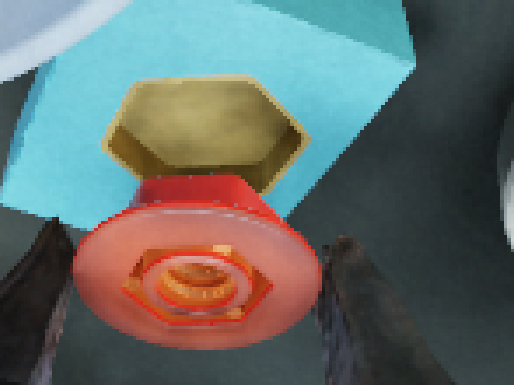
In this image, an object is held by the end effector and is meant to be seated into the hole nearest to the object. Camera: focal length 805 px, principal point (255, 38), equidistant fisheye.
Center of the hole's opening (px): (204, 143)
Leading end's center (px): (199, 225)
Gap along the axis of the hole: 17.4 mm
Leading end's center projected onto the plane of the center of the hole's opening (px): (202, 143)
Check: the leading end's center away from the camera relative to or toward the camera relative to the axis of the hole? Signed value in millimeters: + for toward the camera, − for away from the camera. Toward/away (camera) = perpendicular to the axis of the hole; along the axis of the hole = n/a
0.0
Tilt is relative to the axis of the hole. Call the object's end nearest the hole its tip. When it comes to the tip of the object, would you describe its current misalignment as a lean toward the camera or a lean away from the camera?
Away
